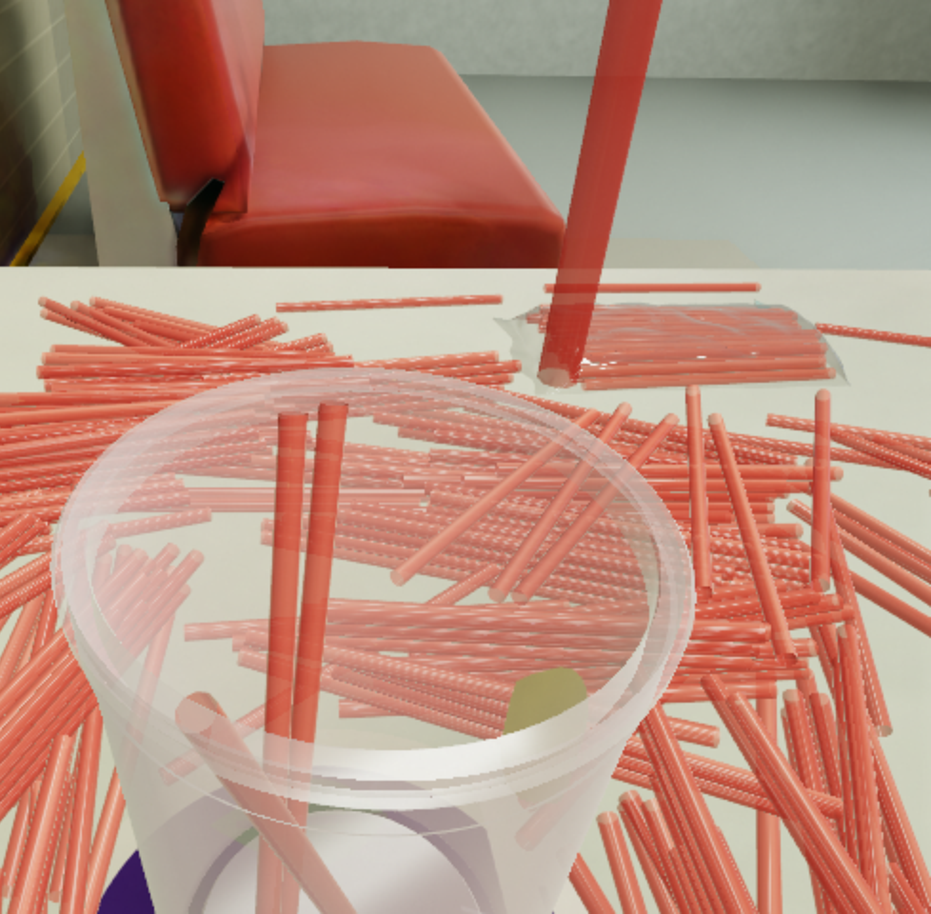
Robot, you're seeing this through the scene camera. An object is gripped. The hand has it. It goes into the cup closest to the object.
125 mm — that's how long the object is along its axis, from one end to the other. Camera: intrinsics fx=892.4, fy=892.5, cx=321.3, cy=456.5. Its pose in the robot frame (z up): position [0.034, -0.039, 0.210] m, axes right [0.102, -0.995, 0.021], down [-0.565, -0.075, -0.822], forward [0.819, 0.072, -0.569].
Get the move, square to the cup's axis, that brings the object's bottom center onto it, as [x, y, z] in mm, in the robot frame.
[-3.3, 24.1, 0.0]
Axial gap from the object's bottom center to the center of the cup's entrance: 24 mm
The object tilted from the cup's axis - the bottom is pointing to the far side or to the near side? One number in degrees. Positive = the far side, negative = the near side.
+0.4
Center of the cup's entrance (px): (370, 516)
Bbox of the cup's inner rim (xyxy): [85, 378, 661, 747]
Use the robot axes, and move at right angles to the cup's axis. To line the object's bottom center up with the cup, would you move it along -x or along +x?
-x
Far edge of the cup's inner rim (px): (404, 380)
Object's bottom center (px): (557, 378)
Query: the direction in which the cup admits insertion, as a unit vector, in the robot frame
[0.00, 0.00, -1.00]
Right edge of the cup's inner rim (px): (659, 556)
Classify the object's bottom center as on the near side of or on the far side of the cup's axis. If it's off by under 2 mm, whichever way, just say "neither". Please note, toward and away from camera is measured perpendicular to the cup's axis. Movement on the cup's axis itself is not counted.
Far side
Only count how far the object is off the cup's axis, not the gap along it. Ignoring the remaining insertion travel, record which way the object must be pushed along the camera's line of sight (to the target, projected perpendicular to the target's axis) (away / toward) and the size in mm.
Toward, 6 mm
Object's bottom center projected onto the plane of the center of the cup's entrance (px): (530, 515)
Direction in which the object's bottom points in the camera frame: [-0.03, 0.82, 0.58]
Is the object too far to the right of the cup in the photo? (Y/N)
Y
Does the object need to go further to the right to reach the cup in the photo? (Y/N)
N
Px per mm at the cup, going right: 6.6
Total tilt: 0.7 degrees
